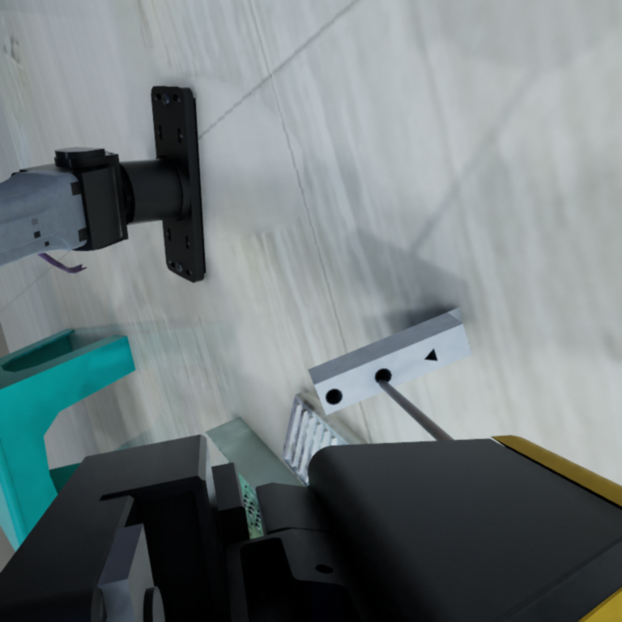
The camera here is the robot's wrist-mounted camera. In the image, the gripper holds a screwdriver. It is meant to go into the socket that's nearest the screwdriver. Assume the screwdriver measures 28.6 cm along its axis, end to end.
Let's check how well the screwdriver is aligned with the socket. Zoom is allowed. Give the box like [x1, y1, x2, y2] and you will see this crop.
[330, 340, 430, 440]
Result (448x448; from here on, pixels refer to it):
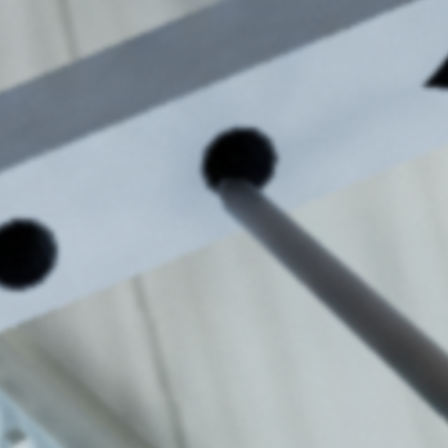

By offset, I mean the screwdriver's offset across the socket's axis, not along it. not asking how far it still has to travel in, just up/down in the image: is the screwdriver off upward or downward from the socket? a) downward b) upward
a

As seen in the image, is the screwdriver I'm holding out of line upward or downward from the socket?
downward

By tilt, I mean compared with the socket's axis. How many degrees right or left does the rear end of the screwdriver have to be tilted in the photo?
3° right.

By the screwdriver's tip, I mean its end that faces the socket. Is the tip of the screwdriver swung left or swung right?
It's swung right.

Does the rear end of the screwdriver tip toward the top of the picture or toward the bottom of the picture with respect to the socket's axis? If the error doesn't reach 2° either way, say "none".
Up

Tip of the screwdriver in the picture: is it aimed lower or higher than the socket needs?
lower

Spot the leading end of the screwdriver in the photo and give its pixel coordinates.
(224, 184)

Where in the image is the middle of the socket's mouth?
(239, 163)

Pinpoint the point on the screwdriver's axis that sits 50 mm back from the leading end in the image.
(326, 276)

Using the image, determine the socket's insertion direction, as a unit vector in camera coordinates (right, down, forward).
[-0.15, -0.27, 0.95]

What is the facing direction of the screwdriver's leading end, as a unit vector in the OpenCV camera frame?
[-0.10, -0.07, 0.99]

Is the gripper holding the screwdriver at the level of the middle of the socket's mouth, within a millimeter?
Yes

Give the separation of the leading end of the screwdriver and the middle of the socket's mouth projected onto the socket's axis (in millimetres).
0 mm

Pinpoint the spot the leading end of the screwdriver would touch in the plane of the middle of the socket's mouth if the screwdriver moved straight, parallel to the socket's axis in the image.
(223, 183)

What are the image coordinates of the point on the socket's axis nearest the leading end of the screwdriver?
(239, 164)

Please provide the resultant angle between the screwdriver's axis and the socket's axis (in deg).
12°
